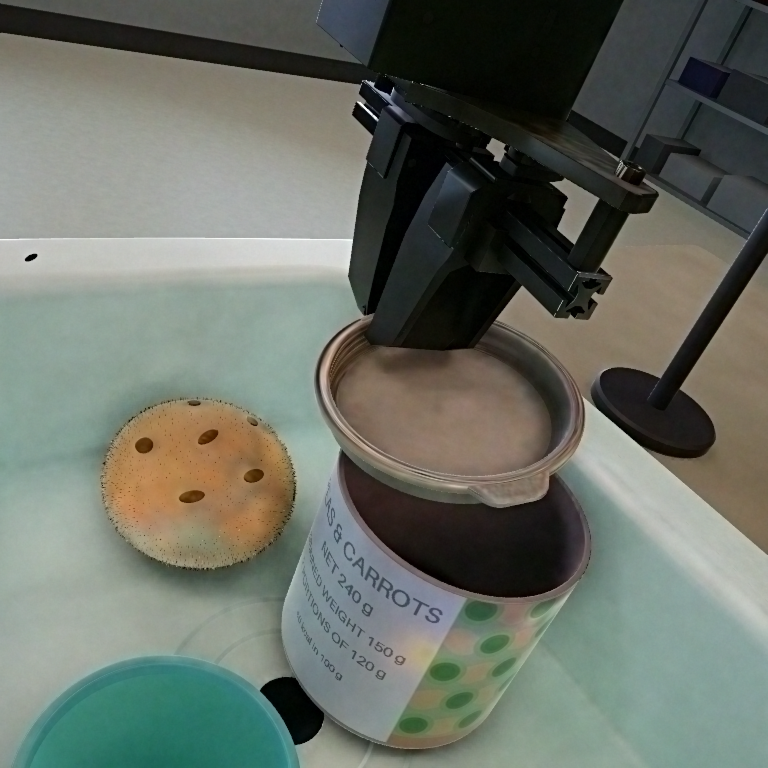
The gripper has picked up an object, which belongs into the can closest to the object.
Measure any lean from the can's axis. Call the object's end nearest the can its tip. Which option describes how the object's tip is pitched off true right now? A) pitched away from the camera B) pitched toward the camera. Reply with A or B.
A

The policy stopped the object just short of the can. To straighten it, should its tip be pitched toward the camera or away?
Its tip should be pitched toward the camera.

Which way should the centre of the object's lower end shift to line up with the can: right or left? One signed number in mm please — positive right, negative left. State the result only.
+13.1

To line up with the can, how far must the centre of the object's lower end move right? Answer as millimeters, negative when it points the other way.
+13.1

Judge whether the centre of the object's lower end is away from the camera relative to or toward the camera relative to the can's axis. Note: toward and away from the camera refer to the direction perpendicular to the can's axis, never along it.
Away

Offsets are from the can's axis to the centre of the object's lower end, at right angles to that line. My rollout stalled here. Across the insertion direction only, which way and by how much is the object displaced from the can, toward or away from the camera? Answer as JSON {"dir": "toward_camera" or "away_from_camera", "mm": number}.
{"dir": "away_from_camera", "mm": 13.7}

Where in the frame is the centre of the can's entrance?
(466, 493)

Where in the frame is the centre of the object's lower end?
(444, 412)

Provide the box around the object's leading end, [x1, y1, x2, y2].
[325, 340, 561, 504]

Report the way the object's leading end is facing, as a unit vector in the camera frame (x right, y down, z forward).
[-0.12, 0.75, 0.64]

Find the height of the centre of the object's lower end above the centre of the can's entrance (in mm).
8.8 mm

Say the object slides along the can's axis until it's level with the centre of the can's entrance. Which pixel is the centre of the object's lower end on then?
(431, 439)
